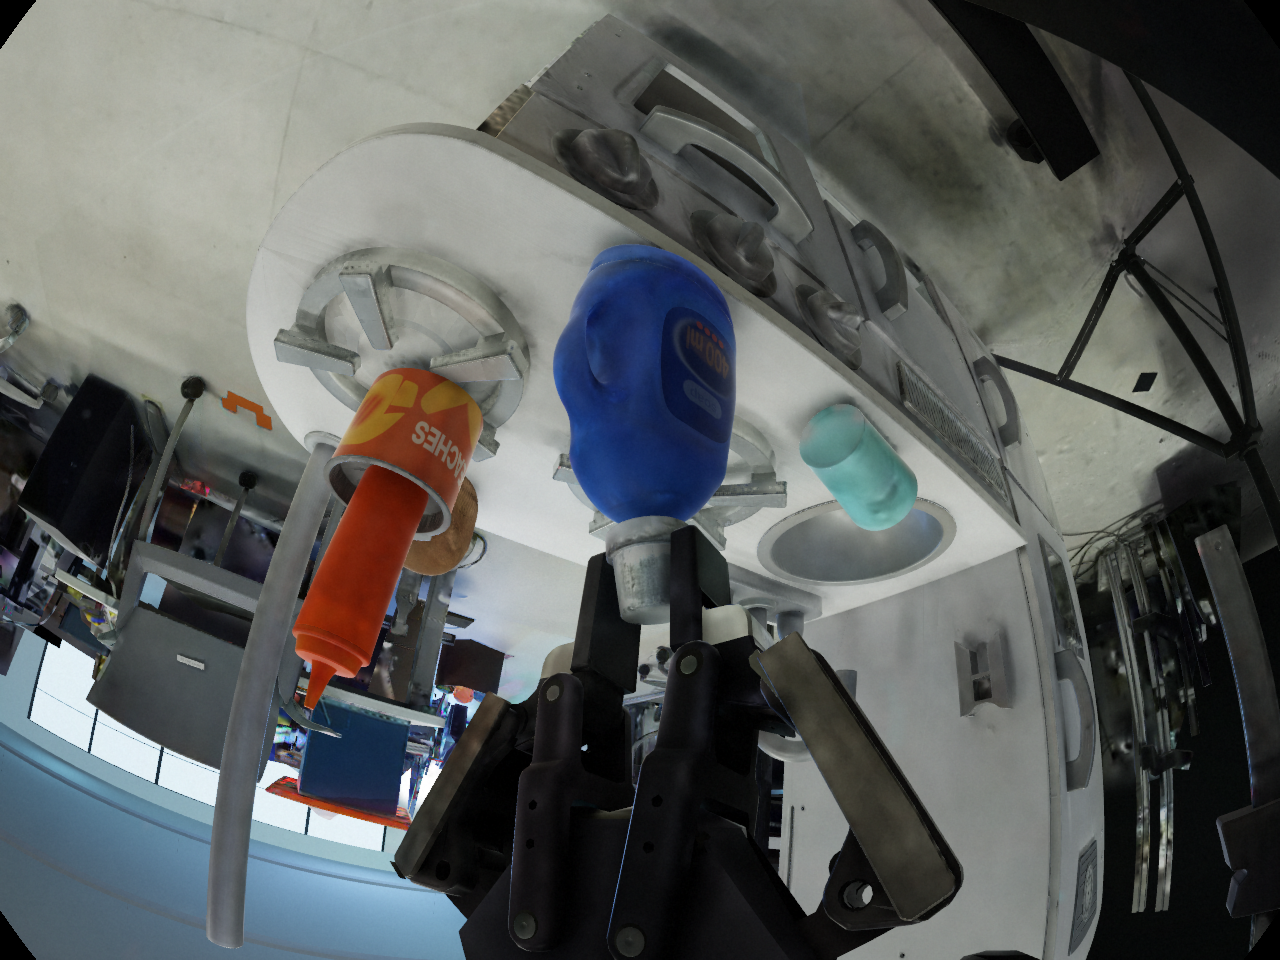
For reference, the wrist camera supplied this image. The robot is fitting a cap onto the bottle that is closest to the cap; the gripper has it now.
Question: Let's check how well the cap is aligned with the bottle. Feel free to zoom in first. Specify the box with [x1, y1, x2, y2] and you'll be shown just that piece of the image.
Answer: [540, 440, 760, 660]
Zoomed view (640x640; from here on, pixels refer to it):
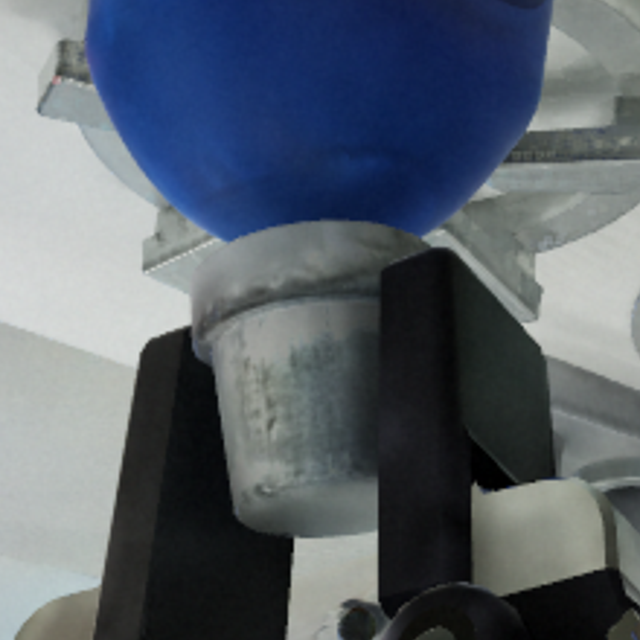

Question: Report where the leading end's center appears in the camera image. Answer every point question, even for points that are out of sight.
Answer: (316, 278)

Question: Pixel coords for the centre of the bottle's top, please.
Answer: (277, 230)

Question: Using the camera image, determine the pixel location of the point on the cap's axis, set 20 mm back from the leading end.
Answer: (332, 467)

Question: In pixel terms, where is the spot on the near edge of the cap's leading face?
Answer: (323, 218)

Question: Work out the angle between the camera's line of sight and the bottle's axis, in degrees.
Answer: 62°

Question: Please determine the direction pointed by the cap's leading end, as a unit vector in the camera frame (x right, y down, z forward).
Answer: [-0.07, -0.85, 0.53]

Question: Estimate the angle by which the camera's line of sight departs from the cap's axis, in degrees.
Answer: 64°

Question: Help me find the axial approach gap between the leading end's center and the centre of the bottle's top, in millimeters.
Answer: 7.0 mm

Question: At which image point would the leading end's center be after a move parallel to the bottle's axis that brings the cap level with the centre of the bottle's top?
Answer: (321, 216)

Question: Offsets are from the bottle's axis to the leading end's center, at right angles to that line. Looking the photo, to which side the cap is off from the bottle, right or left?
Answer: Right

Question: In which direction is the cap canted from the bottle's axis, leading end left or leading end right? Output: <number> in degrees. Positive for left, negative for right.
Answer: 9

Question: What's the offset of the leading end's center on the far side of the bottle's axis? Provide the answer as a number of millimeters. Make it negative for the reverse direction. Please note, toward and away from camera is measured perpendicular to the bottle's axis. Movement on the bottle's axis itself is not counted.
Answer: -3.8

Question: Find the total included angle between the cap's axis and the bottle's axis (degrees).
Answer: 9°
